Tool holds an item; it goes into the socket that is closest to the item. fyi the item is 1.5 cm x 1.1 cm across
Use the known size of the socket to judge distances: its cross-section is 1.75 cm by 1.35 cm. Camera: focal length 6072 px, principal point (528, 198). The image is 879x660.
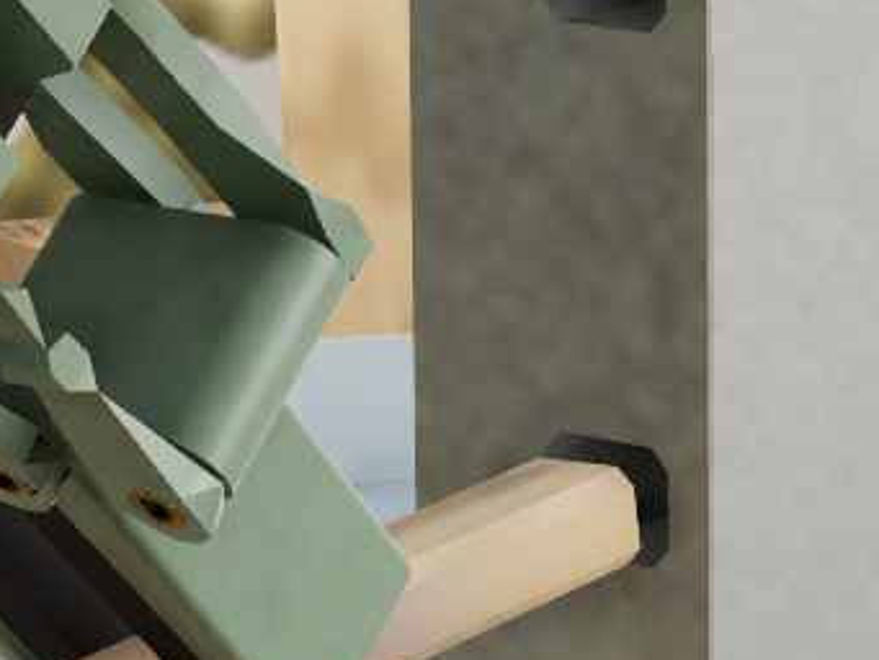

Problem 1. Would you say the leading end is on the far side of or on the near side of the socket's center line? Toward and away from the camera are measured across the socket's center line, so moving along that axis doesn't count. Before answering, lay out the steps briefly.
Leading end at (582, 510), socket at (606, 499)
Gap along the axis ≈ 6.4 mm
Pushed straight in, it lands at (620, 499)
Its miss has a component of 13.7 px to the near side
Scale that way ≈ 6.79 px/mm
Offset = 13.7 / 6.79 = 2.0 mm
So: near side

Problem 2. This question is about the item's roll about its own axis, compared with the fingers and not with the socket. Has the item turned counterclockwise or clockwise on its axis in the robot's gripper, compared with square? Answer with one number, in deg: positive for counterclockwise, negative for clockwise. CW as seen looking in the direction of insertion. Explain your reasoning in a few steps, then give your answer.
Across its leading end, its midline runs from (577, 462) to (588, 558)
Square in the fingers, that would run from (579, 462) to (586, 558)
So it's rolled about 3° counterclockwise
So: +3

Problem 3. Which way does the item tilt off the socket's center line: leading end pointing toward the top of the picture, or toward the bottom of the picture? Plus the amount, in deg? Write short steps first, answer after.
Leading end at (582, 510)
20 mm back along its center line: (465, 563)
If it were straight, that would be at (461, 547)
The difference has a component of 16.9 px toward the bottom of the picture
At about 9.44 px/mm, that's 16.9 / 9.44 = 1.8 mm
Its rear end leans asin(1.8 / 20) = 5° that way, so its leading end points toward the top of the picture
So: 5 deg up

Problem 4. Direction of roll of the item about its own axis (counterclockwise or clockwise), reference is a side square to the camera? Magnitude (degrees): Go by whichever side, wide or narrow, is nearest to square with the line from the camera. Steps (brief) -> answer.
Across its leading end, its midline runs from (577, 462) to (588, 558)
Square to the camera, that would run from (561, 464) to (603, 556)
So it's rolled about 24° clockwise
So: 24 deg clockwise

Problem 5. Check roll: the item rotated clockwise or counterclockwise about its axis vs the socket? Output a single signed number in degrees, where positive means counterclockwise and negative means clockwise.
+3

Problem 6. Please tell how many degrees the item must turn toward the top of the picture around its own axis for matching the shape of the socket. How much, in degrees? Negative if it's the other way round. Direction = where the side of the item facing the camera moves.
-3

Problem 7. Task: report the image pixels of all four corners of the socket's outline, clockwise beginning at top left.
(545, 427), (668, 451), (668, 572), (546, 546)

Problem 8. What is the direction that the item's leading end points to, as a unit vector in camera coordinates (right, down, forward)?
[0.63, -0.25, 0.74]

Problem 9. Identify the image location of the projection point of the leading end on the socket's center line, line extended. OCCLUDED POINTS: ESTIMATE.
(568, 511)
